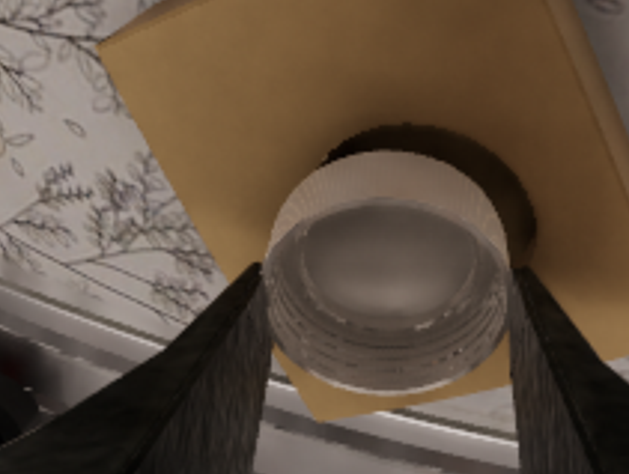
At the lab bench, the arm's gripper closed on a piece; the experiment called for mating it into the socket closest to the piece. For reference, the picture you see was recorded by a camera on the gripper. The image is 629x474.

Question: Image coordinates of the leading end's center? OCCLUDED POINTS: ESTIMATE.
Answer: [388, 246]

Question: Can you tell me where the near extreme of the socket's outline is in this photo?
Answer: [455, 132]

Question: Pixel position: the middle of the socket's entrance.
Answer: [418, 228]

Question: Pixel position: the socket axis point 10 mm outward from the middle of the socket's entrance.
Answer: [406, 260]

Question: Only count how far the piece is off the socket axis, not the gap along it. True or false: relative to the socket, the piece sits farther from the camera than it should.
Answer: True

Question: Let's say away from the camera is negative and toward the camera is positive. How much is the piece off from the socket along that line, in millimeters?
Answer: -3 mm

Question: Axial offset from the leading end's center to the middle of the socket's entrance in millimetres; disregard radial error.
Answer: 4 mm

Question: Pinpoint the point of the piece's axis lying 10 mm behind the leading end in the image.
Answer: [386, 281]

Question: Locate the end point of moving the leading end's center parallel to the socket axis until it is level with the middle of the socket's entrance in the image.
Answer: [394, 233]
